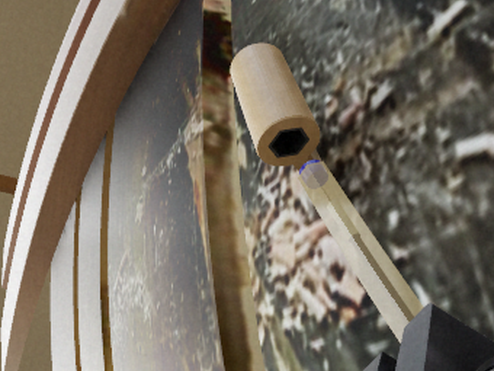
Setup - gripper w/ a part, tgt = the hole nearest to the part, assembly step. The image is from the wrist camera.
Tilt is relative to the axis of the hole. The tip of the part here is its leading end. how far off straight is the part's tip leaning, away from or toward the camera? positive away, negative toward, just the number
+4°

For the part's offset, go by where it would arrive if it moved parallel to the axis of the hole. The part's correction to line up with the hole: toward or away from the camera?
Away

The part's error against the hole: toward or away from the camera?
Toward

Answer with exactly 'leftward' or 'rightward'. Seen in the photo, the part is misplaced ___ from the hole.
rightward

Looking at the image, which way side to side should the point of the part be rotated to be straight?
Right

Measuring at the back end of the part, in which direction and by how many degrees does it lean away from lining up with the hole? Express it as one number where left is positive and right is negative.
-5°

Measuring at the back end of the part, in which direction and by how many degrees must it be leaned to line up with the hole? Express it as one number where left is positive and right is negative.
+5°
